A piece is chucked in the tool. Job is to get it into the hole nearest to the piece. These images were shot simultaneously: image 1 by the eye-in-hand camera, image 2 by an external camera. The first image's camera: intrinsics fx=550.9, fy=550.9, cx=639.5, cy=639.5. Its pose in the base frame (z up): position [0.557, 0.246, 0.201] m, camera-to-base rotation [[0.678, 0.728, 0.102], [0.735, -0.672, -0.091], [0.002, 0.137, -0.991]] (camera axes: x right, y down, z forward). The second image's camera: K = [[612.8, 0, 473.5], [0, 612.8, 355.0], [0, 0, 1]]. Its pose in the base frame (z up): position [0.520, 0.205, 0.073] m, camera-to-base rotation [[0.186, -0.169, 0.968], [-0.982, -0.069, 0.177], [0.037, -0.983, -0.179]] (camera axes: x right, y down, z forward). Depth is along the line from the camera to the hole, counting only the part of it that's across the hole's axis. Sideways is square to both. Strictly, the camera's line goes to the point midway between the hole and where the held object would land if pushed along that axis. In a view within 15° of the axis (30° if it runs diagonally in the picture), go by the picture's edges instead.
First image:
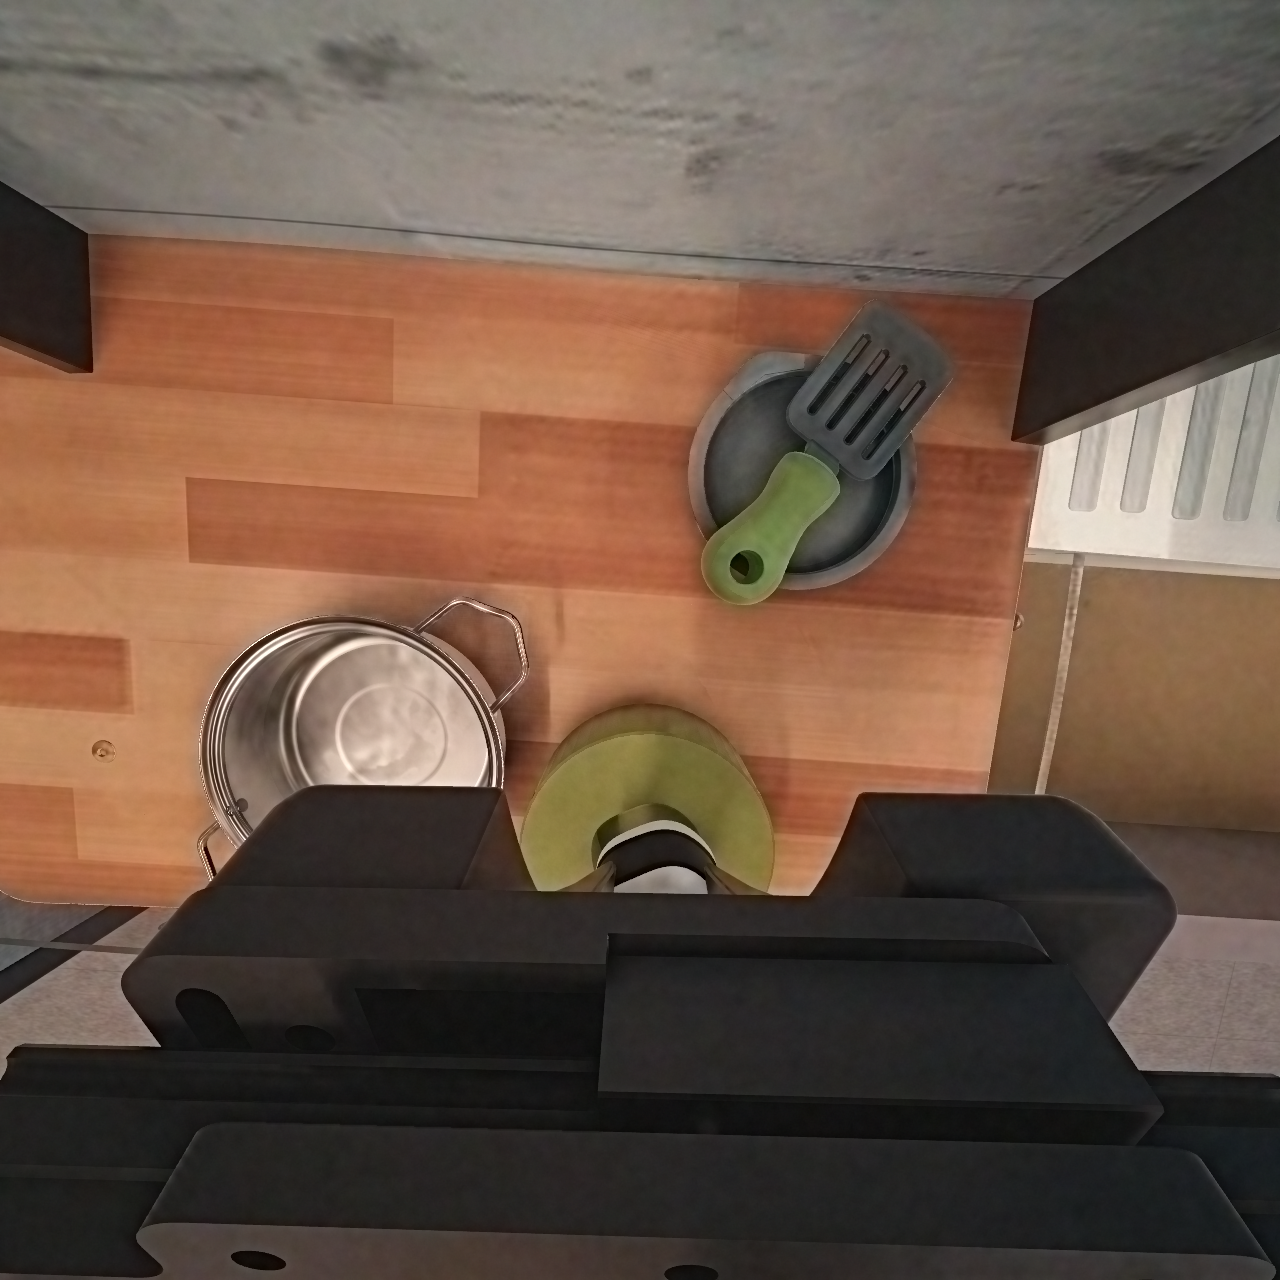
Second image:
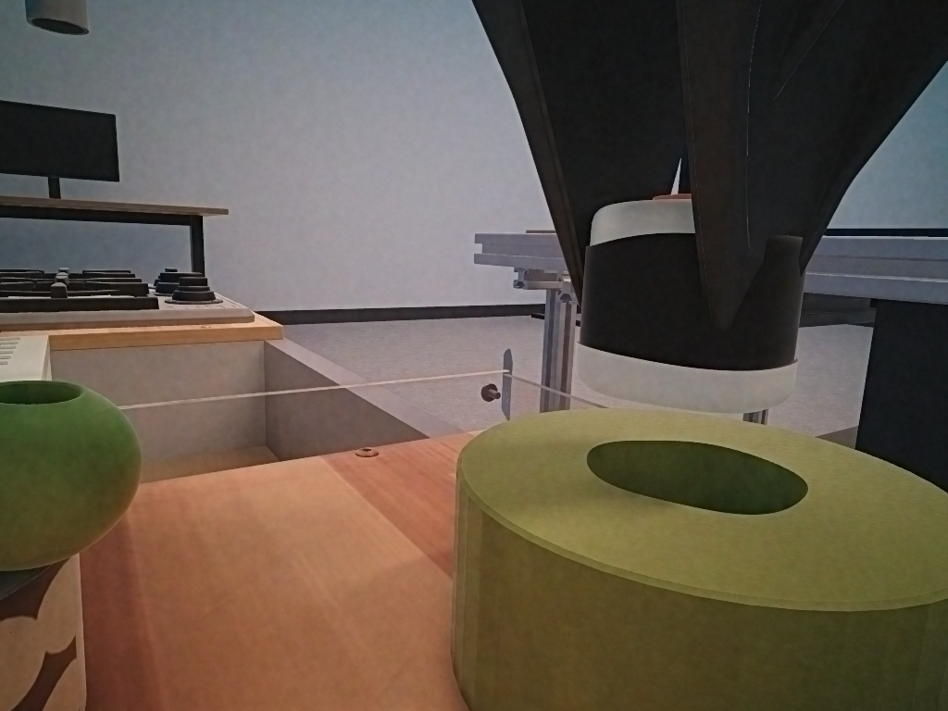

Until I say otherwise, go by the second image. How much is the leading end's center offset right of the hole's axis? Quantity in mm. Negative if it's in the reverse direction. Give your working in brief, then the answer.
Leading end at (677, 389), hole at (691, 469)
Gap along the axis ≈ 14.2 mm
Pushed straight in, it lands at (669, 467)
Its miss has a component of 21.9 px left
Scale that way ≈ 6.03 px/mm
Offset = 21.9 / 6.03 = 3.6 mm
Final answer: -3.6
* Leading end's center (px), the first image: (656, 872)
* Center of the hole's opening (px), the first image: (647, 856)
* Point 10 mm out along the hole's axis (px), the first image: (647, 873)
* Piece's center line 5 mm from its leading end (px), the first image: (656, 882)
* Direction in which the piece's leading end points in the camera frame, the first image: [0.00, -0.13, 0.99]
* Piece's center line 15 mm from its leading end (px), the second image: (686, 302)
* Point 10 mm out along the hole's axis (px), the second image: (697, 414)
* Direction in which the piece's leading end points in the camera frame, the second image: [-0.04, 0.98, 0.18]
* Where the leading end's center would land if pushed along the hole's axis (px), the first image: (654, 847)
